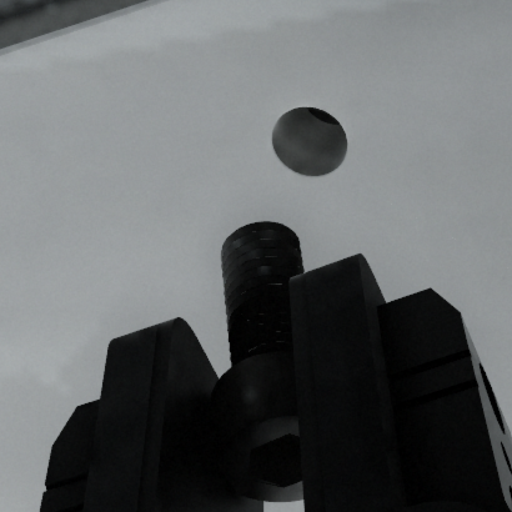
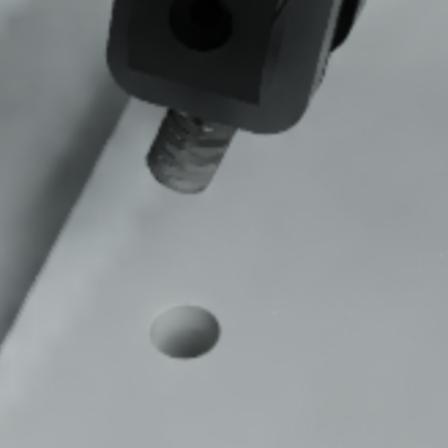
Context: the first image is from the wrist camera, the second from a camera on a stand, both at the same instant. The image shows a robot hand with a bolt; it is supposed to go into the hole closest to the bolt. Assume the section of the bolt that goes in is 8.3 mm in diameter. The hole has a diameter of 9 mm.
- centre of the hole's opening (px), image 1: (309, 142)
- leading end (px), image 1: (259, 248)
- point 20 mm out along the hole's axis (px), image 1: (264, 227)
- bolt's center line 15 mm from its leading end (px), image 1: (272, 354)
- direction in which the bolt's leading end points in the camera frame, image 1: [-0.01, -0.72, 0.69]
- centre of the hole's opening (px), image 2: (184, 330)
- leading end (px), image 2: (176, 171)
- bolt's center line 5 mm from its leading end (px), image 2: (192, 139)
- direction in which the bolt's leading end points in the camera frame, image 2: [-0.24, 0.64, 0.73]
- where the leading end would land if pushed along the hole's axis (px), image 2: (180, 315)
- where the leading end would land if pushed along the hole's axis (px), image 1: (322, 128)

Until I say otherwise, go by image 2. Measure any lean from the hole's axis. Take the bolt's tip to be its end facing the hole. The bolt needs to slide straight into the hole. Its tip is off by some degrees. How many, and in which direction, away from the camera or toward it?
7 degrees, toward the camera.

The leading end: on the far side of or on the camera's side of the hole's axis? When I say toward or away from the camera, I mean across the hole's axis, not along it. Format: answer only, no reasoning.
far side

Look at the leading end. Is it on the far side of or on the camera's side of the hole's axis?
far side

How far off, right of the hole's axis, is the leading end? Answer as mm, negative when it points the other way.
0

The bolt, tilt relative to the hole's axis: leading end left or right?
left

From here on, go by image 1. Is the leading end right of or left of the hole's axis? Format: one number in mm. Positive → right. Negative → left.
1
